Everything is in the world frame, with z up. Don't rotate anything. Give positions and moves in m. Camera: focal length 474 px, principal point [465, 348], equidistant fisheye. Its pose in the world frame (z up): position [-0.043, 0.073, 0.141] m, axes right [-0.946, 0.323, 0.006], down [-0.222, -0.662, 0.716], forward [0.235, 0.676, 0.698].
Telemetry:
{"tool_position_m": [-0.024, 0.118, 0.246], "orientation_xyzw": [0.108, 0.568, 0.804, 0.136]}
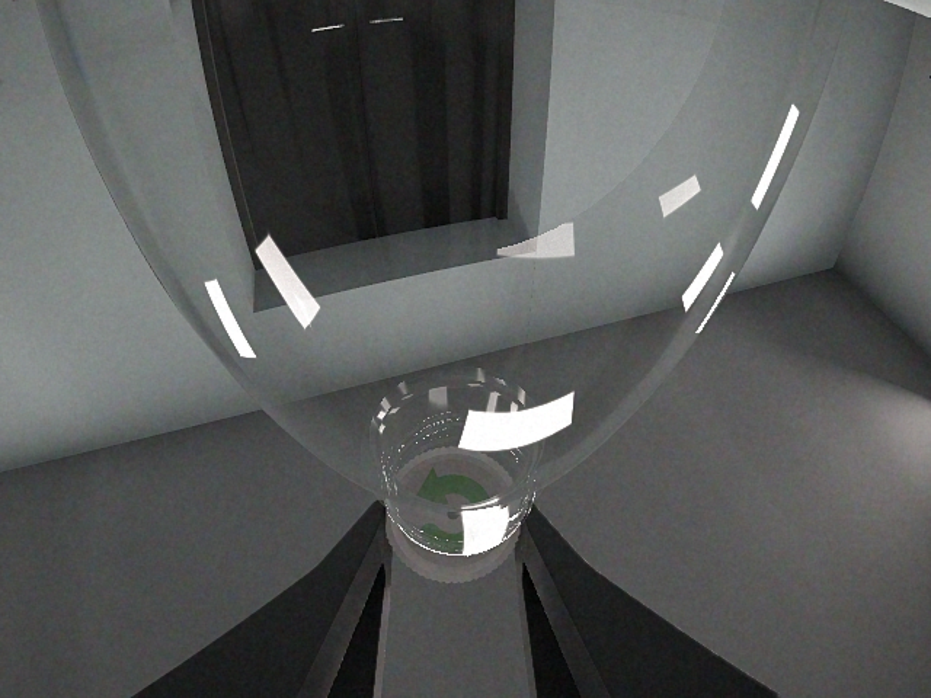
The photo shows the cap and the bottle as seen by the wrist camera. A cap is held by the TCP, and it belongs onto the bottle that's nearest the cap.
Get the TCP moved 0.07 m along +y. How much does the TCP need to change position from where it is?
[0.000, 0.070, 0.000]
